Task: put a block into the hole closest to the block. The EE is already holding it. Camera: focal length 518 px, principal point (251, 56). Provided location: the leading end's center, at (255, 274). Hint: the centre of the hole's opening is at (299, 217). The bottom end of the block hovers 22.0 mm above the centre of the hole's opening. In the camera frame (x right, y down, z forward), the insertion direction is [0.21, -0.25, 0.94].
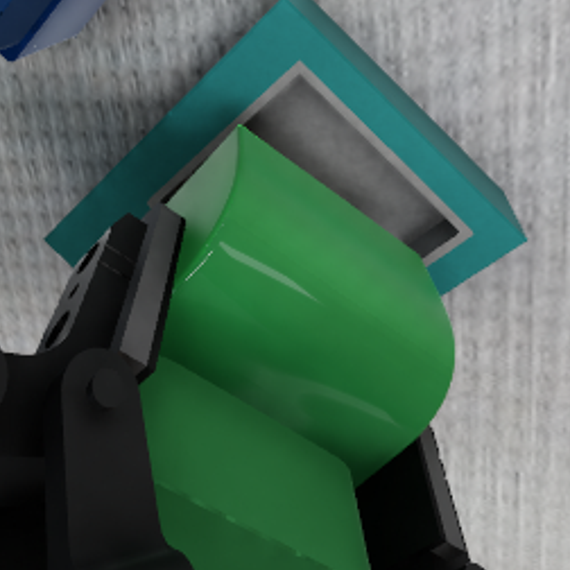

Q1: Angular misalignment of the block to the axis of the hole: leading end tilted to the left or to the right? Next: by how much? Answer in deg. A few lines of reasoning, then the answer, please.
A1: Leading end at (255, 274)
50 mm back along its center line: (268, 477)
If it were straight, that would be at (197, 460)
The difference has a component of 73.3 px to the right
At about 5.85 px/mm, that's 73.3 / 5.85 = 12.5 mm
Its rear end leans asin(12.5 / 50) = 14° that way, so its leading end points to the left
Answer: 14° left
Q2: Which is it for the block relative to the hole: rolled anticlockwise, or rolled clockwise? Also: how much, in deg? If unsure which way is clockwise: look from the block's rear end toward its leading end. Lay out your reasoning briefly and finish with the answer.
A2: Across its leading end, its midline runs from (159, 211) to (342, 331)
Matched to the hole, that would run from (164, 205) to (337, 336)
So it's rolled about 4° anticlockwise
Answer: 4° anticlockwise
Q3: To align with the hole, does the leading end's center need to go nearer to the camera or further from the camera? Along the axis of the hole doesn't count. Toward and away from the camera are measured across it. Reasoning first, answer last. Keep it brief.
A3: Leading end at (255, 274), hole at (299, 217)
Gap along the axis ≈ 22.0 mm
Pushed straight in, it lands at (269, 227)
Its miss has a component of 18.8 px further from the camera
Scale that way ≈ 2.86 px/mm
Offset = 18.8 / 2.86 = 6.6 mm
Answer: nearer
